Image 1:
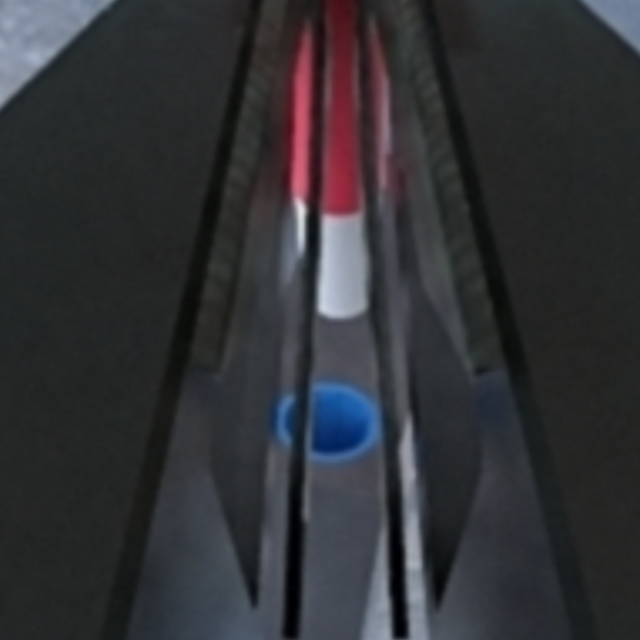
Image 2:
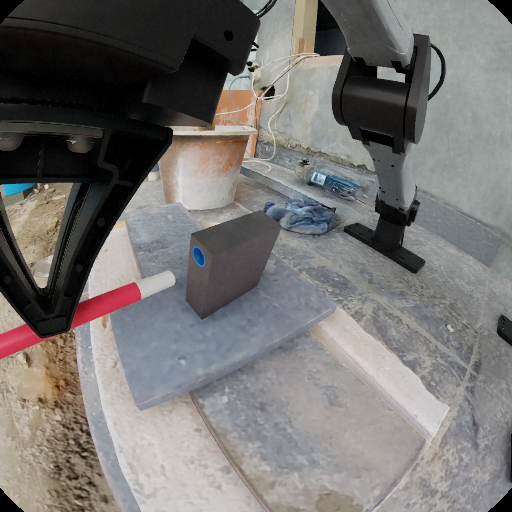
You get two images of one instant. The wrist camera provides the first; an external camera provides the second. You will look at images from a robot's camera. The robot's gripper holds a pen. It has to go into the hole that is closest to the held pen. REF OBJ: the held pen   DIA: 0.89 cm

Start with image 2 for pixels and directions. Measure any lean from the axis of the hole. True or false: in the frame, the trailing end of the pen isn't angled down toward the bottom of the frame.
True
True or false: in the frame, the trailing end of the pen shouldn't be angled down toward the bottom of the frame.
False
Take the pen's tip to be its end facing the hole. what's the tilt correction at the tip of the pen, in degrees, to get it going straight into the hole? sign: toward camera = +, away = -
+8°
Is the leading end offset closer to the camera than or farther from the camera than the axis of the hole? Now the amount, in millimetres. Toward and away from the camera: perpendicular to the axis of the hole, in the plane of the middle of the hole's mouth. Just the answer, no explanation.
4 mm farther
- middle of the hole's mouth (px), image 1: [328, 421]
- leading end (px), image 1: [340, 294]
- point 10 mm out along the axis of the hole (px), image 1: [333, 370]
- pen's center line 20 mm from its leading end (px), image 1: [338, 184]
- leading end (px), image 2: [171, 277]
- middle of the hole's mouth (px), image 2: [198, 256]
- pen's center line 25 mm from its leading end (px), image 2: [128, 294]
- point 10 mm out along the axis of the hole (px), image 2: [182, 263]
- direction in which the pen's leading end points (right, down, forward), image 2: [0.61, -0.26, 0.75]
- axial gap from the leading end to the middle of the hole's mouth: 17 mm
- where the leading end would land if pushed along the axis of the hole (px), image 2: [198, 265]
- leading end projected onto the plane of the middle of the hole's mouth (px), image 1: [331, 384]
